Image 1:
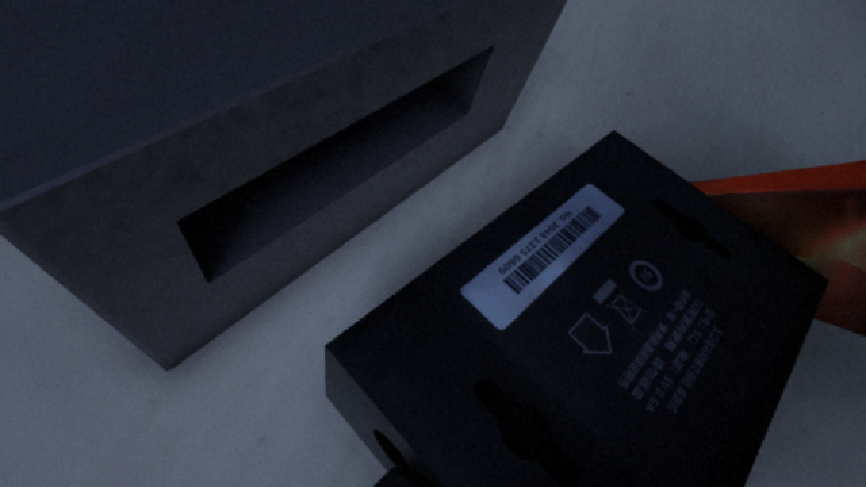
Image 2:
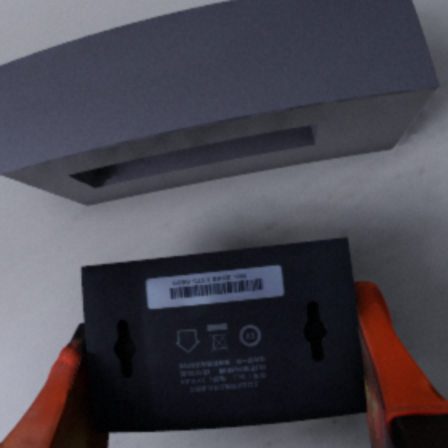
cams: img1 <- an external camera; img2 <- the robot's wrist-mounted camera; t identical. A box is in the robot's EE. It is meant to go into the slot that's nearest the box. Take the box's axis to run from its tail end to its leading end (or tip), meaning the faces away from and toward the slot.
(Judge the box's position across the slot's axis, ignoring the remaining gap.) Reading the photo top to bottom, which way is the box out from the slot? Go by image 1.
Toward the top
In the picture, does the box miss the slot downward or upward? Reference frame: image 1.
It misses upward in the picture.
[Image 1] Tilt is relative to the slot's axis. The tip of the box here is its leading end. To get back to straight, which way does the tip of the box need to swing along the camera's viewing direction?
Toward the camera
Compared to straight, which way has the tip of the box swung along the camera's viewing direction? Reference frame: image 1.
Away from the camera
